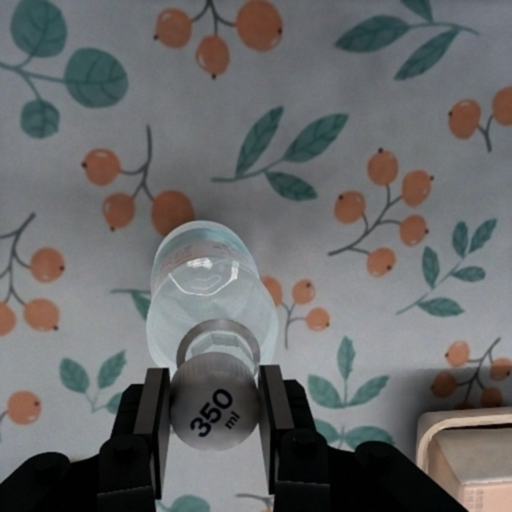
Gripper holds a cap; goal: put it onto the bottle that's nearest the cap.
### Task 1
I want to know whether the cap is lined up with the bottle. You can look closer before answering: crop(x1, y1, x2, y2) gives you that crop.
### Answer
crop(130, 330, 280, 480)
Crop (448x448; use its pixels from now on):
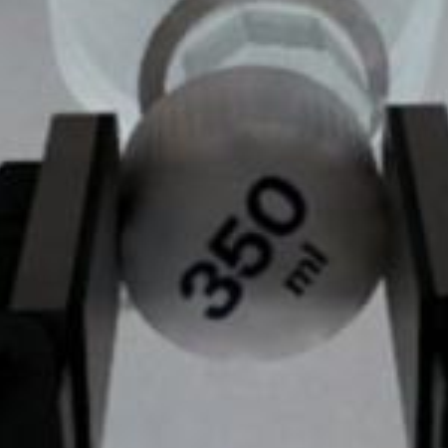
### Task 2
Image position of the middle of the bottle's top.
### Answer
(273, 135)
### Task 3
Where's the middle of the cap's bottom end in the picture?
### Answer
(247, 181)
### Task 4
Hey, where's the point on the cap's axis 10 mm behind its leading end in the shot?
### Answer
(253, 228)
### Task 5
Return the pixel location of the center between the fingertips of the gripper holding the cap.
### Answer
(252, 213)
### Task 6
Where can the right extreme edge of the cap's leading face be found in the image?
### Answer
(374, 159)
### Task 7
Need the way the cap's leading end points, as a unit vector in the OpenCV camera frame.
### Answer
[-0.14, -0.29, 0.95]
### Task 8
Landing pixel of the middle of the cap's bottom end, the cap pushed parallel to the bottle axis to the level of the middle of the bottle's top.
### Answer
(242, 142)
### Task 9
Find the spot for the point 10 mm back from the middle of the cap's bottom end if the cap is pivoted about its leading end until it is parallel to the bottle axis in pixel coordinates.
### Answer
(252, 223)
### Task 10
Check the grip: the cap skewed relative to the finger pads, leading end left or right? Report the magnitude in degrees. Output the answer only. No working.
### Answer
Left, 4 degrees
